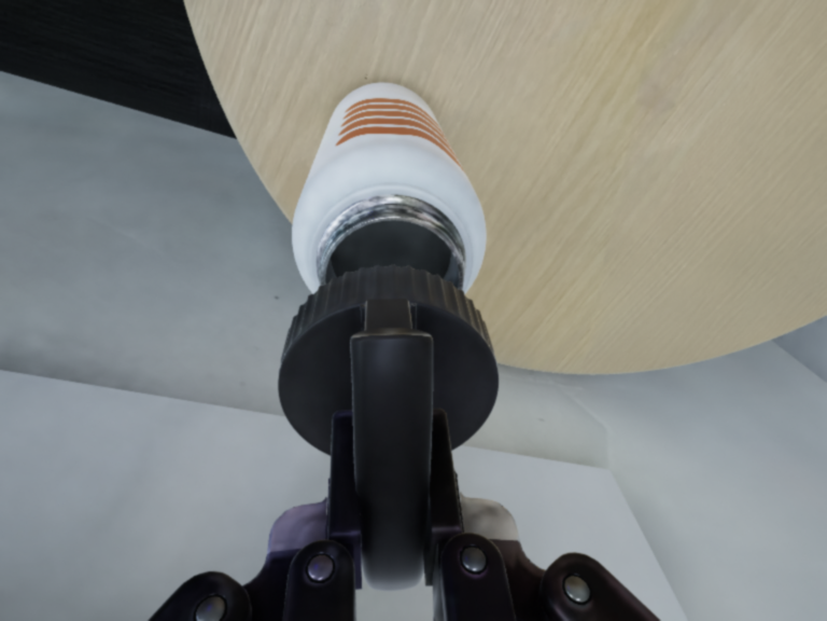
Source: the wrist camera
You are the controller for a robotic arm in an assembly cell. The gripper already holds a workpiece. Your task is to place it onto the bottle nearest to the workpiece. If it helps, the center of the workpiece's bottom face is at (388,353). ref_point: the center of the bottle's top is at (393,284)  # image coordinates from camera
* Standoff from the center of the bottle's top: 37 mm
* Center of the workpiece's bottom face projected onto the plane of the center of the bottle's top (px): (386,298)
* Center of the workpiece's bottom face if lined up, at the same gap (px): (396,337)
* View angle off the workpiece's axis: 37.8 degrees

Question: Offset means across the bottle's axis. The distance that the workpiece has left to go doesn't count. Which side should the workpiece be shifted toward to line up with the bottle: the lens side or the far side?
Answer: the lens side

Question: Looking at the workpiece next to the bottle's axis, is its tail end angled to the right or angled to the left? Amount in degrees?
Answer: Left, 0.3 degrees

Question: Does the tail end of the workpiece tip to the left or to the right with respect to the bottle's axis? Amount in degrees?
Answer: Left, 0.3 degrees
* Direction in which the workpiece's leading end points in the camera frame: [-0.06, -0.54, 0.84]
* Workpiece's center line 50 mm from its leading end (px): (392,474)

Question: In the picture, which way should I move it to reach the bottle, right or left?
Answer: right

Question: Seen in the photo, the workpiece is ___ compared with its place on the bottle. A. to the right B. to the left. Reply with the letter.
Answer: B
